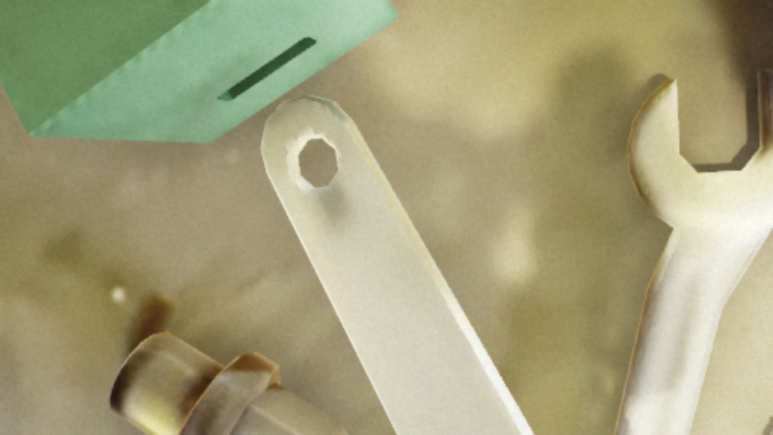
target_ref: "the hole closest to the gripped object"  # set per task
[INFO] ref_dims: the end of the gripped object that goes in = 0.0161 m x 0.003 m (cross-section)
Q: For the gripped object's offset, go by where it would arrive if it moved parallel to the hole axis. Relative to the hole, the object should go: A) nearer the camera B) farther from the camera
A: B
